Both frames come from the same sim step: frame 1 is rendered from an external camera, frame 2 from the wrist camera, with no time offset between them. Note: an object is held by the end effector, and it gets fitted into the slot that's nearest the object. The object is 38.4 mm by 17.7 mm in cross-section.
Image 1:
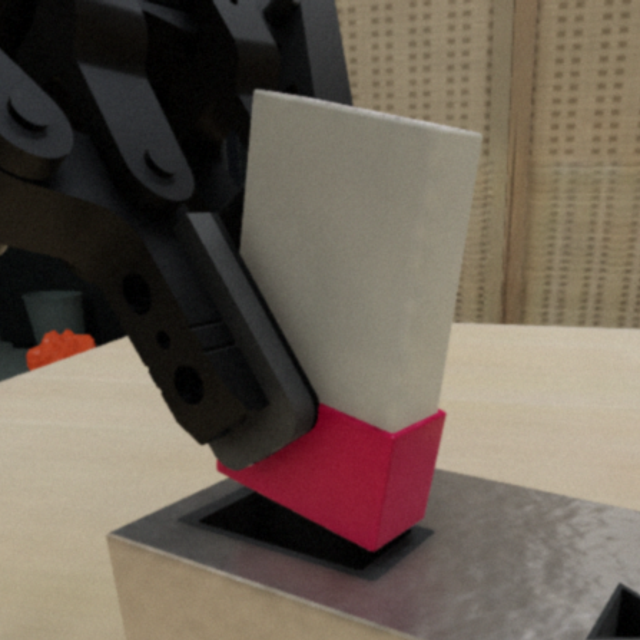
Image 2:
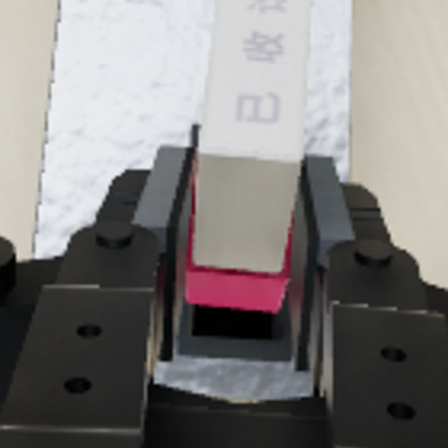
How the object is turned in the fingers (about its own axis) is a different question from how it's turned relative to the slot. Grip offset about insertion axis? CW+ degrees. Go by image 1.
+2°
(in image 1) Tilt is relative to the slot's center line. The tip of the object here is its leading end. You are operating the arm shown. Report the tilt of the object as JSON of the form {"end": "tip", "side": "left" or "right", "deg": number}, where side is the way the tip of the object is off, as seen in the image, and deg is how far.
{"end": "tip", "side": "left", "deg": 8}
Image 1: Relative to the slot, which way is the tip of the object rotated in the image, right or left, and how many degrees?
Left, 8 degrees
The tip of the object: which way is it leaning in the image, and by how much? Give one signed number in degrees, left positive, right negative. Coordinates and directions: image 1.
8°
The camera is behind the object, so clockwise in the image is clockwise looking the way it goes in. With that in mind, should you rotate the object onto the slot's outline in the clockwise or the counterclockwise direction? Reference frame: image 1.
Rotate it in the counterclockwise direction.
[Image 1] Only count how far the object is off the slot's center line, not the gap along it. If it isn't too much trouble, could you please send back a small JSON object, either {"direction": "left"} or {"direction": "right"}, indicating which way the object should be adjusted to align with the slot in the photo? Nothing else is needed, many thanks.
{"direction": "left"}
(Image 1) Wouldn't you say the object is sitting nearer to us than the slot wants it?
Yes
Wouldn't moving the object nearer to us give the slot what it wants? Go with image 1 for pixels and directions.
No
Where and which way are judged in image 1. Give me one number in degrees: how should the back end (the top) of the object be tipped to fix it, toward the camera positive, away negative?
-7°
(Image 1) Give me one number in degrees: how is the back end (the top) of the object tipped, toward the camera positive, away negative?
+7°
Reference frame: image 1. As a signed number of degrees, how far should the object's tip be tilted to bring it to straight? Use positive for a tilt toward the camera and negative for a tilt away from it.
+7°
